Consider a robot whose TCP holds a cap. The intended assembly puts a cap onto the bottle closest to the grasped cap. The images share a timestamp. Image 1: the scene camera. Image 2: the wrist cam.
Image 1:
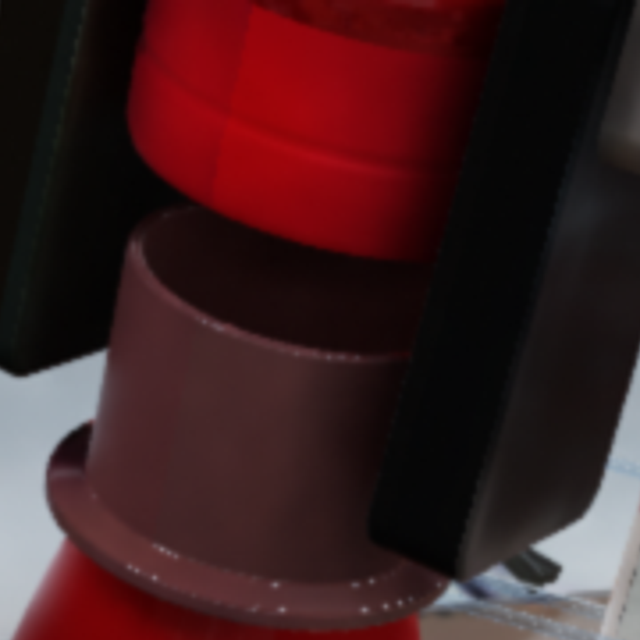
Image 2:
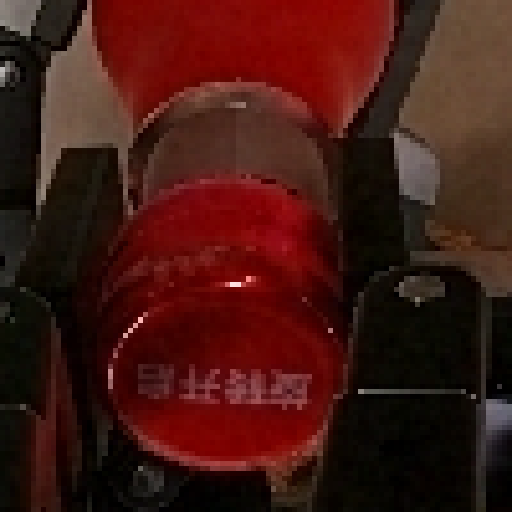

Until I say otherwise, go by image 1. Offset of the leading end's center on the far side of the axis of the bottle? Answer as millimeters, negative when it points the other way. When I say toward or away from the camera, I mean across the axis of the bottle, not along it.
1.7

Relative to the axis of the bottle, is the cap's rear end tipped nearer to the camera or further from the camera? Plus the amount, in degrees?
0°
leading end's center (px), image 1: (339, 166)
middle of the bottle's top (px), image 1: (307, 274)
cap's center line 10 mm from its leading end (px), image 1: (370, 22)
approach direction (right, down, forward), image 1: [-0.24, 0.83, 0.51]
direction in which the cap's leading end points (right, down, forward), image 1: [-0.24, 0.83, 0.51]
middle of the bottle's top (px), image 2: (233, 257)
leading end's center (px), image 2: (228, 279)
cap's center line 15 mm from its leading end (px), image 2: (225, 360)
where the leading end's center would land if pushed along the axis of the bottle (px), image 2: (229, 245)
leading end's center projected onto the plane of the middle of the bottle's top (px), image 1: (316, 266)
